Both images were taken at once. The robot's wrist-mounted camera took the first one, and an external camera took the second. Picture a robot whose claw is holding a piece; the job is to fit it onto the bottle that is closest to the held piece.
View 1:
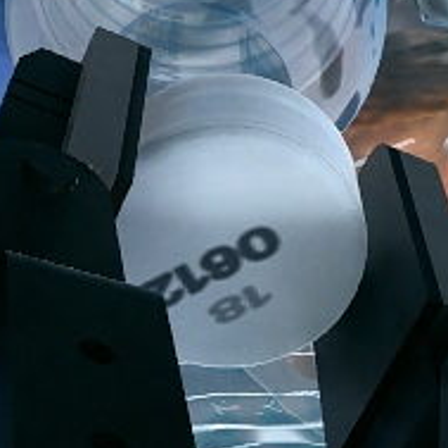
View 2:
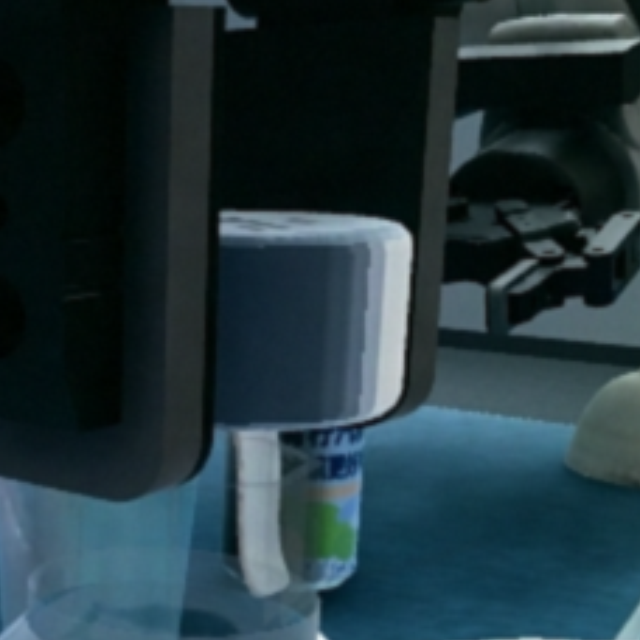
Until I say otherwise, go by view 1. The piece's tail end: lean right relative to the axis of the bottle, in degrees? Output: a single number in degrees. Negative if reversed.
-0.4
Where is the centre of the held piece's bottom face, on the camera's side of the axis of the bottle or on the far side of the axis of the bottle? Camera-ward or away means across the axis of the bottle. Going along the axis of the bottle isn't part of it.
far side
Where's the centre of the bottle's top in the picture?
(192, 147)
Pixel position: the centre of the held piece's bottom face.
(226, 186)
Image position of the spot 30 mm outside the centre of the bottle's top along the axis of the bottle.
(190, 279)
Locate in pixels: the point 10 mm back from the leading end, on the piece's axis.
(227, 228)
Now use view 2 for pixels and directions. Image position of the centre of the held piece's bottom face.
(219, 399)
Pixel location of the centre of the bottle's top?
(175, 455)
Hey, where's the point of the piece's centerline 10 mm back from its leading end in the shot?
(224, 289)
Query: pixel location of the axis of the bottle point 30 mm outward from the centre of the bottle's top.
(189, 111)
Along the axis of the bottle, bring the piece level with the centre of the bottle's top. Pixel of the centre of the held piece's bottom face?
(217, 449)
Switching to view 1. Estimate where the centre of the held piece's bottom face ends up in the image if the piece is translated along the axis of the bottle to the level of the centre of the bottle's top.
(226, 169)
